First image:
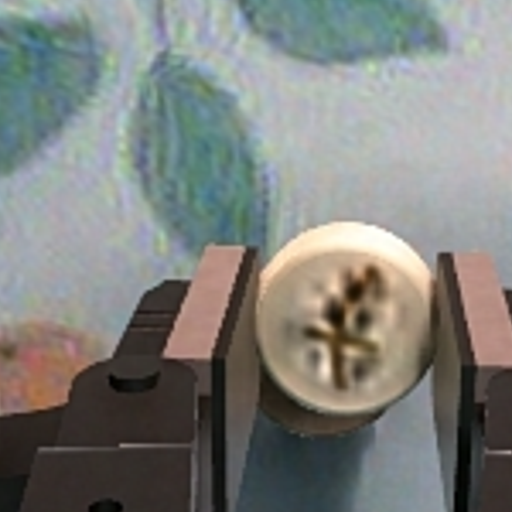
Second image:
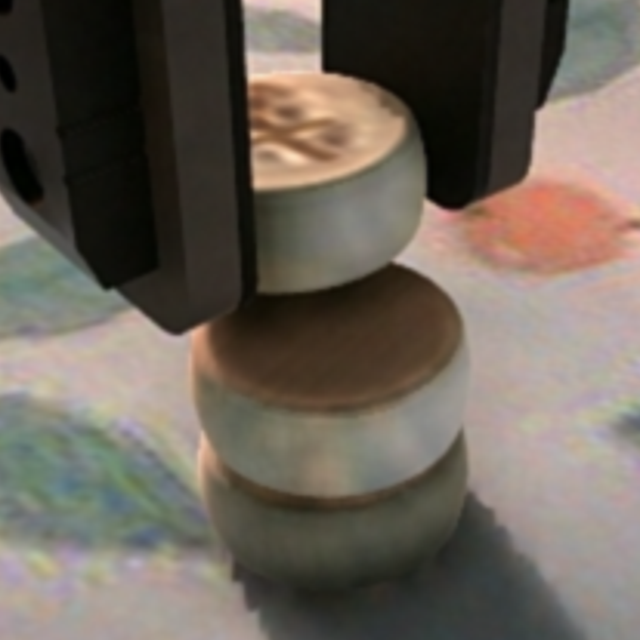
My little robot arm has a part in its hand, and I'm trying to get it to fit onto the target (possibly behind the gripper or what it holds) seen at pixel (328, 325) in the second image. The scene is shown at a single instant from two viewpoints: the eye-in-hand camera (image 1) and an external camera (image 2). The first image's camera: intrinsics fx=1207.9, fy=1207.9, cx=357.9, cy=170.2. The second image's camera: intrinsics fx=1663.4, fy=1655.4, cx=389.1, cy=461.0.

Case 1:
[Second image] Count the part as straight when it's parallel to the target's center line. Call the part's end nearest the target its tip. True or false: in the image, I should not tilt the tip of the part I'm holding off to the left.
False
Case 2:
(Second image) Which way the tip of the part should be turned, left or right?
It should be turned to the left.
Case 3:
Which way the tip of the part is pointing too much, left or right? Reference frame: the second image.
It points too much to the right.
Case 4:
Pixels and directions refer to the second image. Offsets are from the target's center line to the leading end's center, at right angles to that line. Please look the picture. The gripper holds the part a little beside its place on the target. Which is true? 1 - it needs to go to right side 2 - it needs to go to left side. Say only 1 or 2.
1
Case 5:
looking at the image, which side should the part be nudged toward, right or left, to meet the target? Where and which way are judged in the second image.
right
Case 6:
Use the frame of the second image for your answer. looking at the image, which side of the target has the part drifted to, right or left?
left
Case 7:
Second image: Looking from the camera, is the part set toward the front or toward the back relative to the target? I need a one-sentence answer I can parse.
It is set toward the back.
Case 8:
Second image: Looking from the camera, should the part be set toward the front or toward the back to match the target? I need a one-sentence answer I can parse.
It should be set toward the front.
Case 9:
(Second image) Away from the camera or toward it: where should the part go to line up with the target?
Toward it
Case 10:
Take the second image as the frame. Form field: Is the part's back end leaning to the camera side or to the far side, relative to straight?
The back end leans 4° to the far side.
